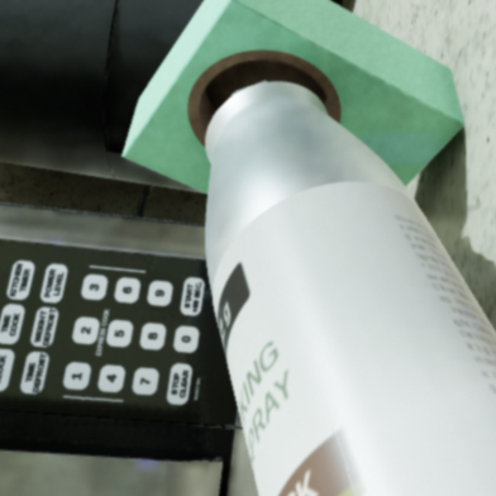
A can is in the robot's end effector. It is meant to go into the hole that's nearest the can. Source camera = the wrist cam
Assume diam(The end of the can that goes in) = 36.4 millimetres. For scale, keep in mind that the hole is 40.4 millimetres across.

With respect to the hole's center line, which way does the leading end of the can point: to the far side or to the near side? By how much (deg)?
Far side, 5.4°
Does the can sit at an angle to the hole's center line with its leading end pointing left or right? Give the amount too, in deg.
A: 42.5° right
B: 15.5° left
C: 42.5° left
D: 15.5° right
B
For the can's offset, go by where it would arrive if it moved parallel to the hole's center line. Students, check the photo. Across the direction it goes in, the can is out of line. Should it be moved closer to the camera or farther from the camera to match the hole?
Farther
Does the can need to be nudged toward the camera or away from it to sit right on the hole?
Away from it
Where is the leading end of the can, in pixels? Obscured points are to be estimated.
[259, 116]
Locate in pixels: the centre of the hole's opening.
[264, 113]
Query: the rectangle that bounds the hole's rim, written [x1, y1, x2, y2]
[199, 59, 329, 162]
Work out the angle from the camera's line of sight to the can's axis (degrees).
35.8°
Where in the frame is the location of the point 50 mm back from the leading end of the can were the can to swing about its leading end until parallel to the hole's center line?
[249, 242]
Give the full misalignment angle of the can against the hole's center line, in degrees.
16.4°
